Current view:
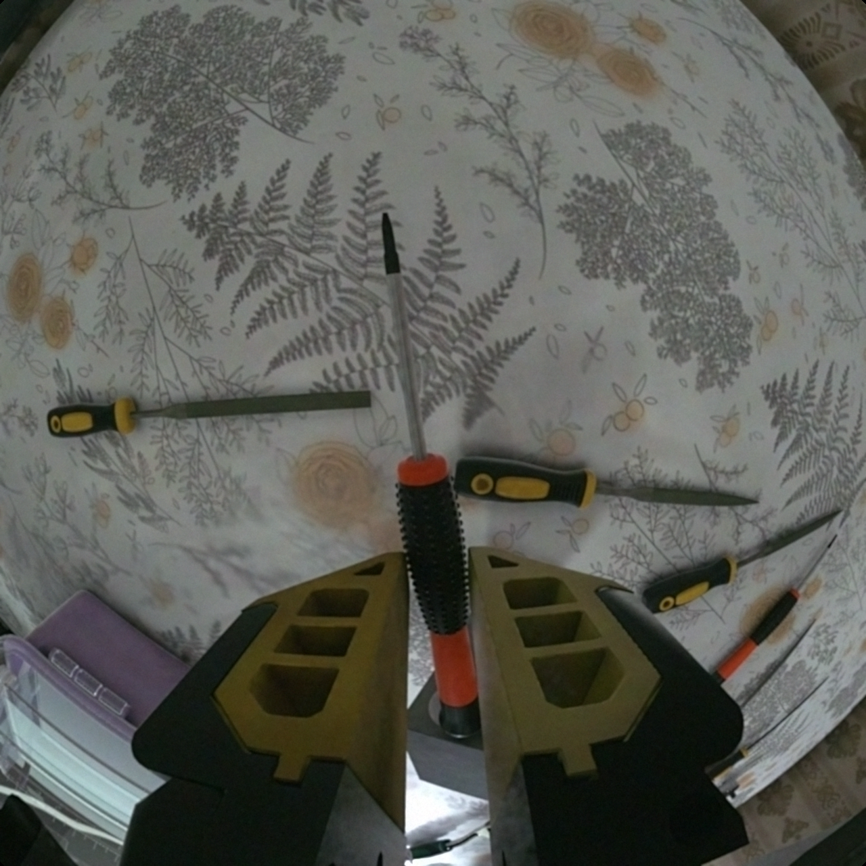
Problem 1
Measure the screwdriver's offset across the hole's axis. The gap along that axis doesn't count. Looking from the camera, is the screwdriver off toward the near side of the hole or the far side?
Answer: Near side
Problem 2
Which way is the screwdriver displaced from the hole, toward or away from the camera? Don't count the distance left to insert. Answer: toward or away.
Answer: toward
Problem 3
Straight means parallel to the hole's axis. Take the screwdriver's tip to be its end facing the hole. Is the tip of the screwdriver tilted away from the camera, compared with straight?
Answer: Yes
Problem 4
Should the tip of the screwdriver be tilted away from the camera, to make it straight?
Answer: No
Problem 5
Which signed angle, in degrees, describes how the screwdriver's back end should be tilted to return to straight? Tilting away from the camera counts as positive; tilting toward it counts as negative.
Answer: +4°
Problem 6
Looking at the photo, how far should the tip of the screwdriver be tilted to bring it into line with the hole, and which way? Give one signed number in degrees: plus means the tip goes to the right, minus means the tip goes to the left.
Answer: 2°
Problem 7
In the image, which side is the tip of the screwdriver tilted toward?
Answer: Left
